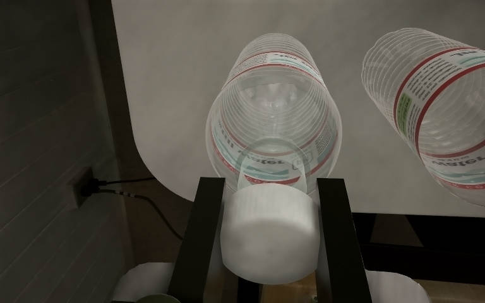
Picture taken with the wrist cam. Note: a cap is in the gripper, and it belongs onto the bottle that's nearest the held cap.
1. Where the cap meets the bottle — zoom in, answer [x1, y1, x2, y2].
[100, 40, 360, 300]
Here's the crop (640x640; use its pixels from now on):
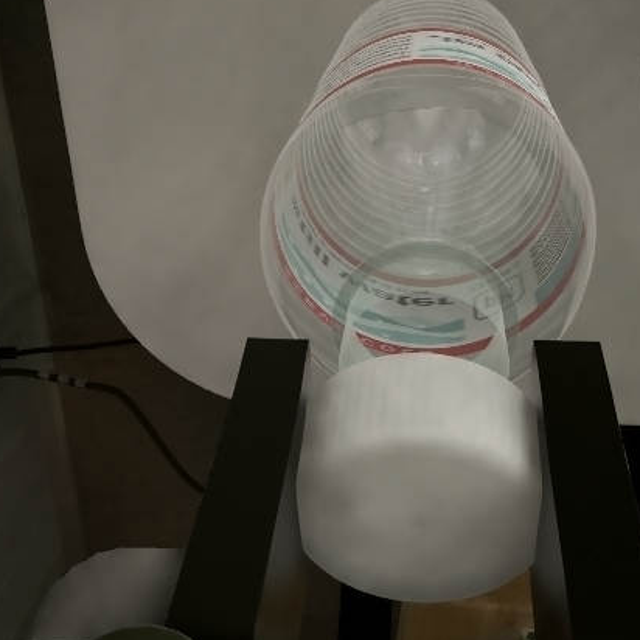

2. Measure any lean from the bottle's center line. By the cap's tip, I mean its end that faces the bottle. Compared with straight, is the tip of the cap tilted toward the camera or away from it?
The tip is tilted 11° toward the camera.

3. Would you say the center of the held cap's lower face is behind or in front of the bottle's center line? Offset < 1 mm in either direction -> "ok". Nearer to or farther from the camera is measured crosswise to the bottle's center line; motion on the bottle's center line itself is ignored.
in front

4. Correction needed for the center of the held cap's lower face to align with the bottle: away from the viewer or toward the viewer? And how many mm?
away, 5.2 mm

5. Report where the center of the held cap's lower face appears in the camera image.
[419, 446]

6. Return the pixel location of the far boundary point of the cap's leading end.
[417, 526]

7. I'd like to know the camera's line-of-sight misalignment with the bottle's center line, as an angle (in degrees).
29°

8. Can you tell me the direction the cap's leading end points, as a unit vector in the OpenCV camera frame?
[0.08, -0.58, 0.81]

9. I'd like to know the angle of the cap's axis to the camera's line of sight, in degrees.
47°

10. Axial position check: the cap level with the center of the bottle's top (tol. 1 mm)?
no

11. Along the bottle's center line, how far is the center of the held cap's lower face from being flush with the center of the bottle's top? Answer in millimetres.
36.5 mm

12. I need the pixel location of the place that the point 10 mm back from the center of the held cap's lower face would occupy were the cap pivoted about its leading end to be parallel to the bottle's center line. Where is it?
[417, 505]

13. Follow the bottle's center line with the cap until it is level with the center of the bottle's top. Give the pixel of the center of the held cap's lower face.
[424, 299]
